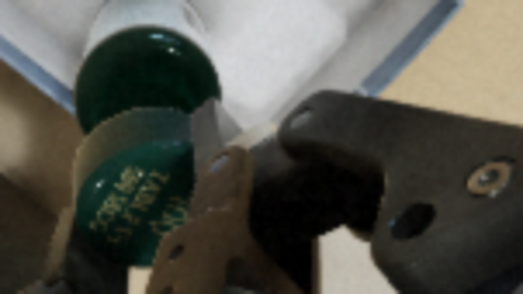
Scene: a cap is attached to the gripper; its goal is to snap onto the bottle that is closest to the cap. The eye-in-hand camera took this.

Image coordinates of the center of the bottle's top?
x=147, y=130
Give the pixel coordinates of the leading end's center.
x=147, y=169
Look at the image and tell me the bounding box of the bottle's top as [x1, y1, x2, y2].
[96, 82, 198, 176]
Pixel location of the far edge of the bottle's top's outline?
x=147, y=176
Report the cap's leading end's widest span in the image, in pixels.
151
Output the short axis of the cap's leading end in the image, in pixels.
119
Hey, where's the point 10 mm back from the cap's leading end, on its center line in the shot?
x=153, y=193
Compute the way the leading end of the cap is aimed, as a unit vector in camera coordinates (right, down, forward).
[-0.20, -0.58, 0.79]
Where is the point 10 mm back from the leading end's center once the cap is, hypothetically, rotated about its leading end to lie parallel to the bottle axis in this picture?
x=147, y=187
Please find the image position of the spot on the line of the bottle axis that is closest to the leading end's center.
x=147, y=176
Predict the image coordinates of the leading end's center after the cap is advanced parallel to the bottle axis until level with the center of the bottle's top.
x=147, y=124
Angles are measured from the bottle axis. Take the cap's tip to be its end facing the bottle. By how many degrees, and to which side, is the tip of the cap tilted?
9.0° to the left
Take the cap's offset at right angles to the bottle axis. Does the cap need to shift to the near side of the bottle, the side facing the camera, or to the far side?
far
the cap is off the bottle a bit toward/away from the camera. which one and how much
toward, 1.9 mm
